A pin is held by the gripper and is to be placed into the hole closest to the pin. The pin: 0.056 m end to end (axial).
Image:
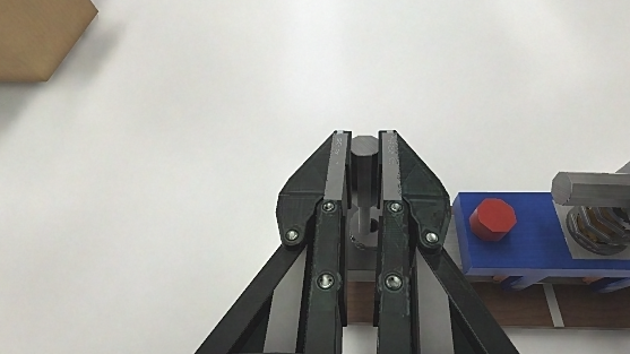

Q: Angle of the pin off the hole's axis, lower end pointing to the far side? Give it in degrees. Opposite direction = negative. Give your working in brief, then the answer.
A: Lower end at (364, 232)
50 mm back along its center line: (364, 156)
If it were straight, that would be at (366, 183)
The difference has a component of 30.0 px to the far side
At about 2.07 px/mm, that's 30.0 / 2.07 = 14.5 mm
Its top leans asin(14.5 / 50) = 17° that way, so its lower end points to the near side
=> -17
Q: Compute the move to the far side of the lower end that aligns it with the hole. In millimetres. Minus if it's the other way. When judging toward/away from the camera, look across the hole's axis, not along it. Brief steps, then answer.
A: Lower end at (364, 232), hole at (371, 225)
Gap along the axis ≈ 3.5 mm
Pushed straight in, it lands at (364, 234)
Its miss has a component of 9.5 px to the near side
Scale that way ≈ 1.72 px/mm
Offset = 9.5 / 1.72 = 5.5 mm
=> 5.5
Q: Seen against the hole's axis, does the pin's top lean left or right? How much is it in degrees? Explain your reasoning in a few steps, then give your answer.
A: Lower end at (364, 232)
50 mm back along its center line: (364, 156)
If it were straight, that would be at (366, 183)
The difference has a component of 3.7 px left
At about 2.48 px/mm, that's 3.7 / 2.48 = 1.5 mm
Its top leans asin(1.5 / 50) = 2° that way, so its lower end points right
=> Left, 2°
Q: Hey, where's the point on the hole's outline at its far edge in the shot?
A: (371, 219)
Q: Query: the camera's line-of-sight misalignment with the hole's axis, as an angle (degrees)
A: 23°
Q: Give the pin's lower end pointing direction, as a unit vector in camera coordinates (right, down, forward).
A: [0.03, 0.73, 0.68]
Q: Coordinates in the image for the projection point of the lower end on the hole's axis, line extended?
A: (371, 222)
